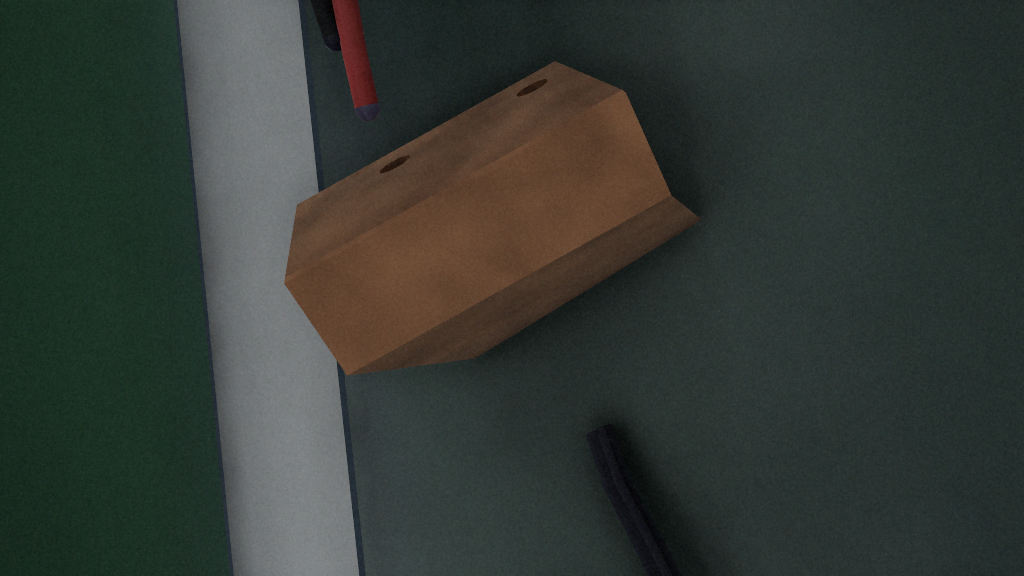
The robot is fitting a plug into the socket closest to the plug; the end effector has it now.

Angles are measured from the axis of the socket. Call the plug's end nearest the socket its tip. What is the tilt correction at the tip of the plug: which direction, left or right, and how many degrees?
Right, 15°

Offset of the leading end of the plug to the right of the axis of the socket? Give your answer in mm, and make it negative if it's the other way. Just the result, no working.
0.2

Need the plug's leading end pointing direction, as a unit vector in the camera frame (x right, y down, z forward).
[0.25, 0.96, 0.15]

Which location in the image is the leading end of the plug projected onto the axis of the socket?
(369, 121)

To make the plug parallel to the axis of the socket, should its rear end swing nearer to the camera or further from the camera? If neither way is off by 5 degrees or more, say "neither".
nearer

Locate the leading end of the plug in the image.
(370, 121)

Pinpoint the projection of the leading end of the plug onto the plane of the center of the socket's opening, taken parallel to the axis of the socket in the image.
(395, 163)

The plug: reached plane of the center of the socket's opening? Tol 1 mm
no

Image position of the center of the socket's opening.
(394, 164)
